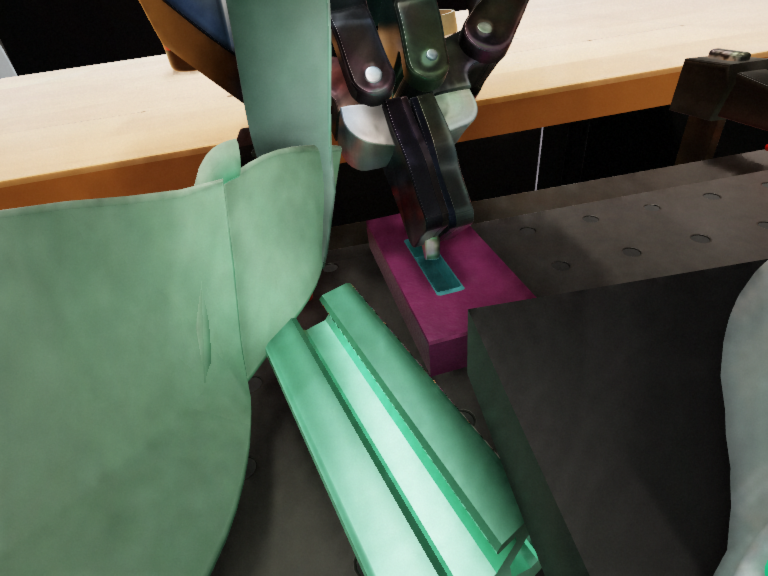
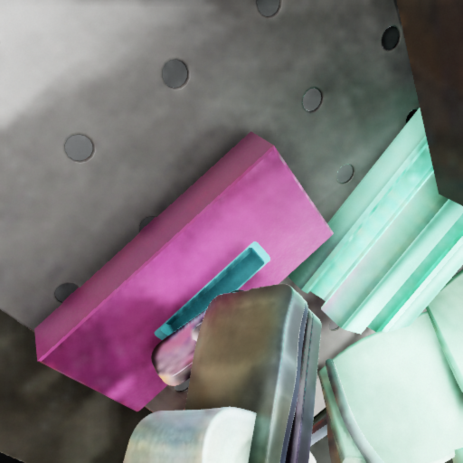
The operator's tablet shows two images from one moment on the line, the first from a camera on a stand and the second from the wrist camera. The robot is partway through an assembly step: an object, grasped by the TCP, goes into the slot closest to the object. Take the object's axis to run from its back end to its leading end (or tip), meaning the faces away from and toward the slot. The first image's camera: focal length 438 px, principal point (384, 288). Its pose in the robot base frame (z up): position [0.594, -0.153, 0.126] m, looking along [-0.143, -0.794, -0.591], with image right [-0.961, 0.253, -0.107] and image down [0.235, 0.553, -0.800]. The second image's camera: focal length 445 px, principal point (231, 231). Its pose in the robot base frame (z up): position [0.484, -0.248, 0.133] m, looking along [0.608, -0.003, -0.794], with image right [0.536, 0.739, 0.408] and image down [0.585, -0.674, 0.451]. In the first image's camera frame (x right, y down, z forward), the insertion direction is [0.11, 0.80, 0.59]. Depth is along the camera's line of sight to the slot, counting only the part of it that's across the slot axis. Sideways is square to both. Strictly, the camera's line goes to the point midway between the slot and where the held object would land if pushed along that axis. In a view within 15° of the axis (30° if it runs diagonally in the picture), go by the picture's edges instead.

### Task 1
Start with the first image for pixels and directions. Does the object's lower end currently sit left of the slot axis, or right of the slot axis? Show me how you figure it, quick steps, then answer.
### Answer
Leading end at (427, 240), slot at (431, 262)
Gap along the axis ≈ 4.3 mm
Pushed straight in, it lands at (427, 251)
Its miss has a component of 3.1 px left
Scale that way ≈ 3.15 px/mm
Offset = 3.1 / 3.15 = 1.0 mm
Answer: Left
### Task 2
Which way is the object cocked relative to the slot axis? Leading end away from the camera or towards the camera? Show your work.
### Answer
If it were straight, the object would be seen about 59° from end-on
It's seen about 57° from end-on
Its back end leans 59 - 57 = 2° towards the camera, so its leading end points away from the camera
Answer: Away
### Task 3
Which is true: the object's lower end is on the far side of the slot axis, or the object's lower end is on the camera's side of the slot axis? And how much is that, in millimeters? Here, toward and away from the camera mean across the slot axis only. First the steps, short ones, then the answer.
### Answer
The first image: leading end at (427, 240), slot at (431, 262)
The second image: leading end at (197, 321), slot at (213, 295)
Let g be the gap along the axis, d the offset away from the first image's camera, and s the offset to the right in the first image
s ≈ -1.0 mm
In the first image it looks 7.2 mm out along the axis: 0.83 g + 0.55 d = 7.2
In the second image it looks -6.6 mm across the axis (right is positive): -0.99 d + 0.12 s = -6.6
Solving: g = 4.3 mm, d = 6.5 mm
Answer: Far side, 6.5 mm
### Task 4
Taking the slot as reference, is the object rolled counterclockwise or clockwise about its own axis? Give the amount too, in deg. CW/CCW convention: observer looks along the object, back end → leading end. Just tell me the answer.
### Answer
Clockwise, 12°
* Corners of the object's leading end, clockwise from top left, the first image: (416, 220), (428, 219), (439, 262), (425, 263)
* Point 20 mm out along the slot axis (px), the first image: (428, 204)
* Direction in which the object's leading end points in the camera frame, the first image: [0.07, 0.77, 0.63]
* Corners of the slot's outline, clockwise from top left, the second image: (159, 329), (250, 246), (265, 262), (177, 342)
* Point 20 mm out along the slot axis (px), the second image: (248, 348)
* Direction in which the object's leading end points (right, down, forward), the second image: [-0.44, -0.40, 0.81]
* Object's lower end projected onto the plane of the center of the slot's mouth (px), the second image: (191, 311)
